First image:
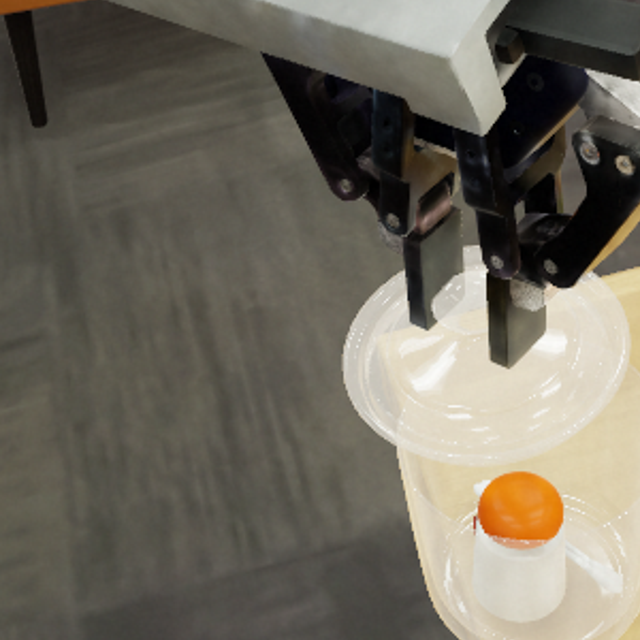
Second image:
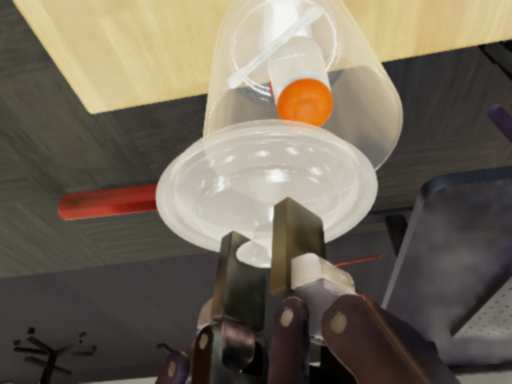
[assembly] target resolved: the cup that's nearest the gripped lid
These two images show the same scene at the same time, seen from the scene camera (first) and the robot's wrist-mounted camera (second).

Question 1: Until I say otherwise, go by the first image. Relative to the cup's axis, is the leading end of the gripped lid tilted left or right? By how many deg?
4° right
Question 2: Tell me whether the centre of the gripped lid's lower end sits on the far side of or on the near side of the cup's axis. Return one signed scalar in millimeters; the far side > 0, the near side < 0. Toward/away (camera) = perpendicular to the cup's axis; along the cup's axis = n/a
16.2
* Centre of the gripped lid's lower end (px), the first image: (486, 366)
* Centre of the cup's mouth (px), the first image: (529, 431)
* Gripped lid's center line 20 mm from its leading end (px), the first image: (479, 327)
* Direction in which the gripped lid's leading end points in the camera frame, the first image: [0.24, 0.63, 0.74]
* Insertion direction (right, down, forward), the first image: [0.18, 0.64, 0.74]
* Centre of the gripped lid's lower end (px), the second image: (265, 188)
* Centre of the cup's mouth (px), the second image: (301, 144)
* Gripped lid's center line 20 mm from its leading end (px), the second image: (268, 226)
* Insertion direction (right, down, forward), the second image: [-0.04, -0.77, 0.64]
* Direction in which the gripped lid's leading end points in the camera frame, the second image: [-0.05, -0.81, 0.58]
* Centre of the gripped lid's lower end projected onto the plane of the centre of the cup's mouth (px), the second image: (263, 163)
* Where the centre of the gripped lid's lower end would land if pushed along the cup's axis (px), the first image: (488, 396)
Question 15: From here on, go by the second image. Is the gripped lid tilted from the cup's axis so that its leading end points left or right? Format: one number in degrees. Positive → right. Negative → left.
0
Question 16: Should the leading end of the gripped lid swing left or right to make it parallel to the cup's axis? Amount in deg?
0°
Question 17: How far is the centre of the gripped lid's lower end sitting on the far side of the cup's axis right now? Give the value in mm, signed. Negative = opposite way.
8.9
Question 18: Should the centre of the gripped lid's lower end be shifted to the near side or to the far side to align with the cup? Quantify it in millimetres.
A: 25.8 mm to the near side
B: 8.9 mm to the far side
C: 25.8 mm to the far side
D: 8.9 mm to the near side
D
